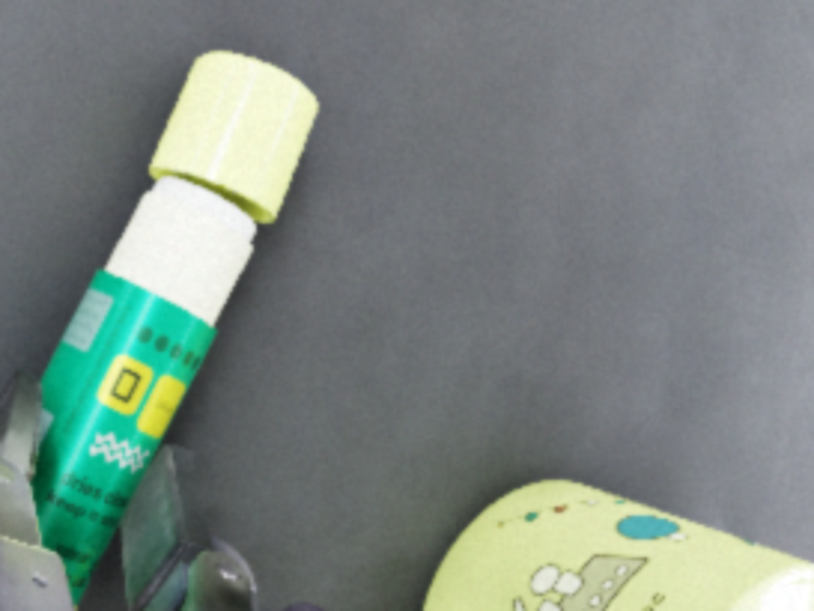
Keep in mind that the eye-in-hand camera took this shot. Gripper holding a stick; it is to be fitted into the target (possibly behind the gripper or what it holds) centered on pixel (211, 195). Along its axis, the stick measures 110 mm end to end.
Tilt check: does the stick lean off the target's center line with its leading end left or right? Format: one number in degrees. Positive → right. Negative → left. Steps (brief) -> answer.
Leading end at [208, 202]
50 mm back along its center line: [105, 401]
If it were straight, that would be at [125, 410]
The difference has a component of 22.1 px left
At about 4.52 px/mm, that's 22.1 / 4.52 = 4.9 mm
Its tail end leans asin(4.9 / 50) = 6° that way, so its leading end points right
Final answer: 6
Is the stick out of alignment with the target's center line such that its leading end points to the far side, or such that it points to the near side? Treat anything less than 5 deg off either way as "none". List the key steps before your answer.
If it were straight, the stick would be seen about 80° from end-on
It's seen about 78° from end-on
Its tail end leans 80 - 78 = 2° to the near side, so its leading end points to the far side
Final answer: none
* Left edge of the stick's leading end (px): [159, 177]
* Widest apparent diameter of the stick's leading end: 110 px
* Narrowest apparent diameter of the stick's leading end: 23 px
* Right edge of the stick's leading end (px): [257, 228]
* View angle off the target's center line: 79 deg
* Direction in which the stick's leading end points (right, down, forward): [0.45, -0.89, 0.06]
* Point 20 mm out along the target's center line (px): [178, 277]
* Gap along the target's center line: 2.0 mm
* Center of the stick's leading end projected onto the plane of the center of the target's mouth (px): [211, 194]
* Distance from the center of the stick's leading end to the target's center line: 1.0 mm
